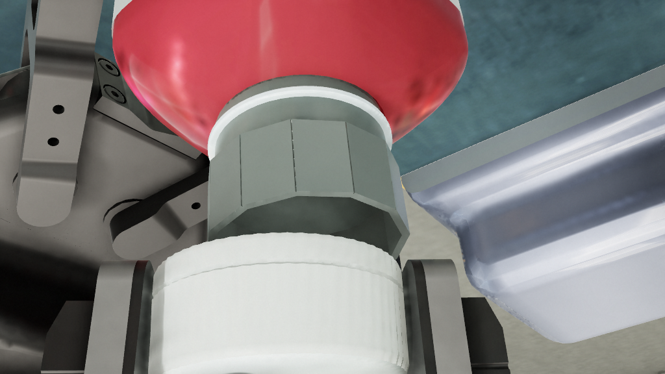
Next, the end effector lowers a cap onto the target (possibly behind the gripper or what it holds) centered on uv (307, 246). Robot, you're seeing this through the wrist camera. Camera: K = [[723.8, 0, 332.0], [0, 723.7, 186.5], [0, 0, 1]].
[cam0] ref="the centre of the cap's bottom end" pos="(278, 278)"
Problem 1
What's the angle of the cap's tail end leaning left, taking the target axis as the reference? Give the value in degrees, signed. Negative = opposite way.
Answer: 1

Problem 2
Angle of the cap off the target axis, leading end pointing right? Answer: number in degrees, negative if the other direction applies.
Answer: 1

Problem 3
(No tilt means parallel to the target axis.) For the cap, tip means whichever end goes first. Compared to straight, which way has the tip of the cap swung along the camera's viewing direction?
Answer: Toward the camera

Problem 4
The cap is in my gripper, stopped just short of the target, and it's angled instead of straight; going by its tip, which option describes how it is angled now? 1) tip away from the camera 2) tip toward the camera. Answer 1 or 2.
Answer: 2

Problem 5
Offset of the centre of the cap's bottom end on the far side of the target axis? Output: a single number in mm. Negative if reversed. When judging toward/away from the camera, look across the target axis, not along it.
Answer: -0.6

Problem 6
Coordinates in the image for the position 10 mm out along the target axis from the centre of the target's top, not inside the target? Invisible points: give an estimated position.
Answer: (311, 299)

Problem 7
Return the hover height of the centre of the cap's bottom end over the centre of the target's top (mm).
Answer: 6.0 mm

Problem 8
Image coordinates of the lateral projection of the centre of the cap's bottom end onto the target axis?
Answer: (309, 277)
